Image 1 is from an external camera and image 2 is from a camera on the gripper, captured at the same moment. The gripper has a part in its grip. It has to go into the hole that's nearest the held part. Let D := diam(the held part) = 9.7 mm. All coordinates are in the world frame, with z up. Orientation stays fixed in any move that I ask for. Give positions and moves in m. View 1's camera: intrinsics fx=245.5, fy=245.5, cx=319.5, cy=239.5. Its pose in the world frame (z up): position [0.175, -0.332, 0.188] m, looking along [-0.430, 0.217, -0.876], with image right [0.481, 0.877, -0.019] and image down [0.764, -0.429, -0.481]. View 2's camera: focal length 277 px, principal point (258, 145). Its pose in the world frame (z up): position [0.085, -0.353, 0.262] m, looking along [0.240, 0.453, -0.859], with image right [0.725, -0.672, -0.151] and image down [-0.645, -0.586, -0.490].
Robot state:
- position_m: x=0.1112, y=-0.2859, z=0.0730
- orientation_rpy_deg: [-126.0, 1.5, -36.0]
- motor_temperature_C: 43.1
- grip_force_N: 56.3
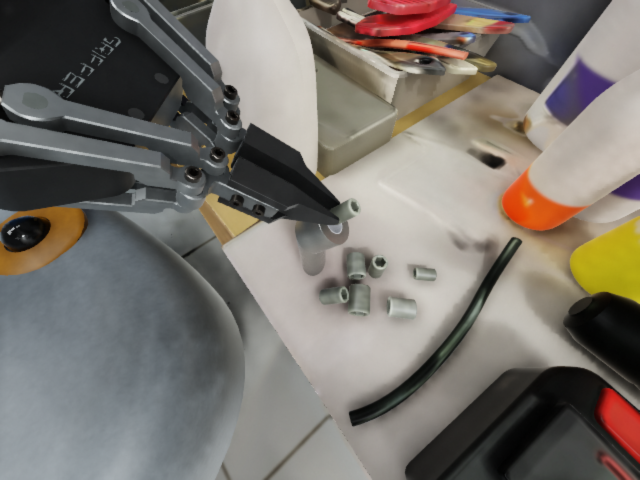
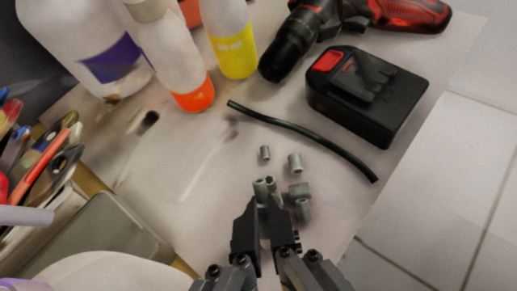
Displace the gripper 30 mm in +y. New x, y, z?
x=0.1112, y=-0.2559, z=0.0730
